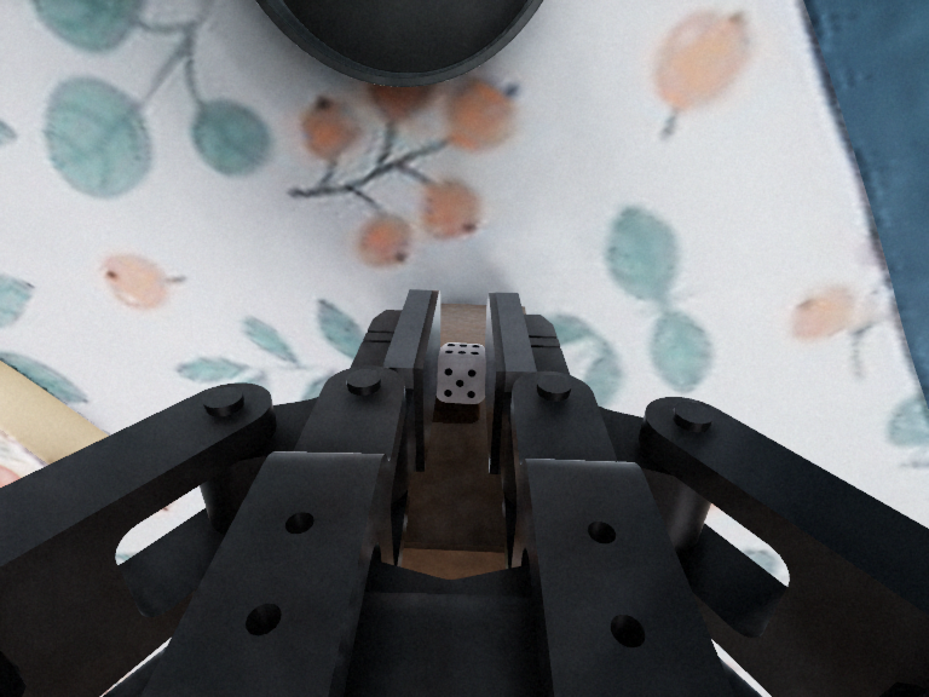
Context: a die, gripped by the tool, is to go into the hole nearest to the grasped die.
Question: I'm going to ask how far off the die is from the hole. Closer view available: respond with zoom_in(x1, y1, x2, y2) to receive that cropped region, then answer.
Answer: zoom_in(400, 320, 550, 470)
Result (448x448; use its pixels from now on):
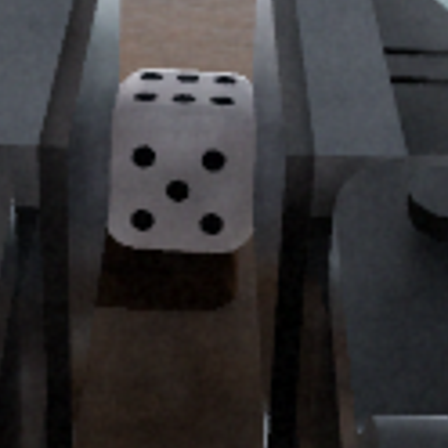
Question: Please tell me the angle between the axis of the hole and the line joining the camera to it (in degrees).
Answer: 53.7°
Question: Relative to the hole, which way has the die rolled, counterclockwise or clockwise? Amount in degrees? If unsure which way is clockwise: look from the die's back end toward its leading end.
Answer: clockwise, 2.7°
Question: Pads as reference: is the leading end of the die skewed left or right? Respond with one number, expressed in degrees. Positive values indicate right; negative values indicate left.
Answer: 0.0
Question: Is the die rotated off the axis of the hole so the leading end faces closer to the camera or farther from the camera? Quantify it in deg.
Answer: closer, 8.9°
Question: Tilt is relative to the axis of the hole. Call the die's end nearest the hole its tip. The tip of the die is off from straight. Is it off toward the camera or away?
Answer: toward
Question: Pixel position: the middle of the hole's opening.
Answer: x=150, y=255
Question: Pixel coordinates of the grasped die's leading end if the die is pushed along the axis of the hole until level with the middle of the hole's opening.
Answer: x=181, y=255
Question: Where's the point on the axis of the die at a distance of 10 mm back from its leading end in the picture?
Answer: x=185, y=114
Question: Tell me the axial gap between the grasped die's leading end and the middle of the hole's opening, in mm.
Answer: 2.8 mm
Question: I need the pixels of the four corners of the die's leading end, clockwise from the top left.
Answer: x=120, y=193, x=254, y=201, x=249, y=264, x=103, y=256
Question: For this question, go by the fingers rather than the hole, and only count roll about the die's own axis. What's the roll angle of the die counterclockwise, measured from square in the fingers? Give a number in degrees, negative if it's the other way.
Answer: -3.5
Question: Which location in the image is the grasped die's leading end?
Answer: x=182, y=227
